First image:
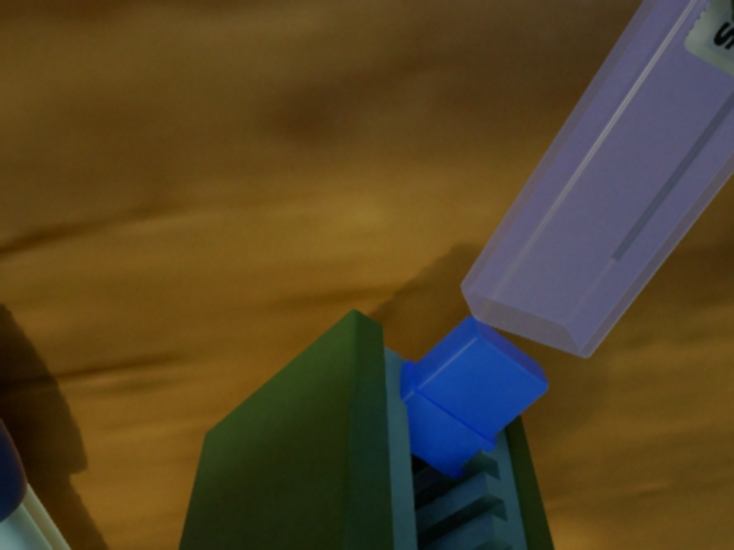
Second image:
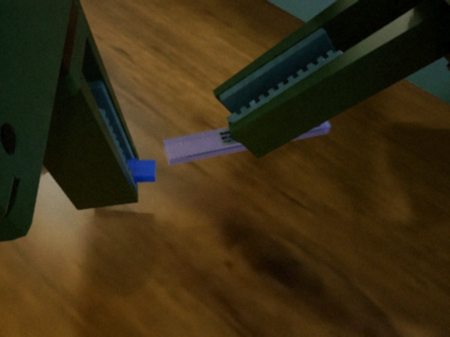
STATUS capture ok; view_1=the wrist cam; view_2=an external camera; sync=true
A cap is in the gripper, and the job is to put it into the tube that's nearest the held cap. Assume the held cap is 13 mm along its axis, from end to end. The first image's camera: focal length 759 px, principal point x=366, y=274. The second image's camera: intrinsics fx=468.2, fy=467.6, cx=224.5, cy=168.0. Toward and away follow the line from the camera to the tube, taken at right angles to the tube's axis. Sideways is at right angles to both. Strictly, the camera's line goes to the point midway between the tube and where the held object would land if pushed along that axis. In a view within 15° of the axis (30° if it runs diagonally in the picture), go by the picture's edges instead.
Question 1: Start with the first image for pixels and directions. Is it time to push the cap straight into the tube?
Not yet. Tilt the cap's rear end 12° to the right and 7° further from the camera, pivoting on its leading end. Twist it 8° clockwise, as seen from its rear end. Move the cap 6.3 mm nearer to the camera. Then push it straight in.

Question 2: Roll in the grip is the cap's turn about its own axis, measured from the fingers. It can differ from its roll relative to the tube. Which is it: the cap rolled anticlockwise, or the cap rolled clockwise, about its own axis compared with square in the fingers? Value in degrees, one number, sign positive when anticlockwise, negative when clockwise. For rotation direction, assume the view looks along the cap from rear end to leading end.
+7

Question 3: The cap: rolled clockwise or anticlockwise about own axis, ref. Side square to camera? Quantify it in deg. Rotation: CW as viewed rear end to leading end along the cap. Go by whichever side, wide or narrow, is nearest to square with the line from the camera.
clockwise, 34°
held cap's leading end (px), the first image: x=511, y=350
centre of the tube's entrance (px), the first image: x=524, y=322
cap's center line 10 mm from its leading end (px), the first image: x=431, y=420
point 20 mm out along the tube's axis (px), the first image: x=400, y=496
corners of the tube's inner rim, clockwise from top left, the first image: x=465, y=289, x=564, y=325, x=582, y=354, x=478, y=319
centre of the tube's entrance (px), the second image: x=166, y=152
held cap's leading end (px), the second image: x=155, y=170
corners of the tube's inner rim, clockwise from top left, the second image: x=163, y=140, x=169, y=159, x=169, y=164, x=163, y=146
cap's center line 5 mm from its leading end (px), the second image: x=142, y=171
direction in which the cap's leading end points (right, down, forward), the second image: [0.99, -0.02, 0.10]
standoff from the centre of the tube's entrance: 5.4 mm
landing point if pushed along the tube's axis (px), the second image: x=168, y=168
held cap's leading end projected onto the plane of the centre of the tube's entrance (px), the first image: x=545, y=302
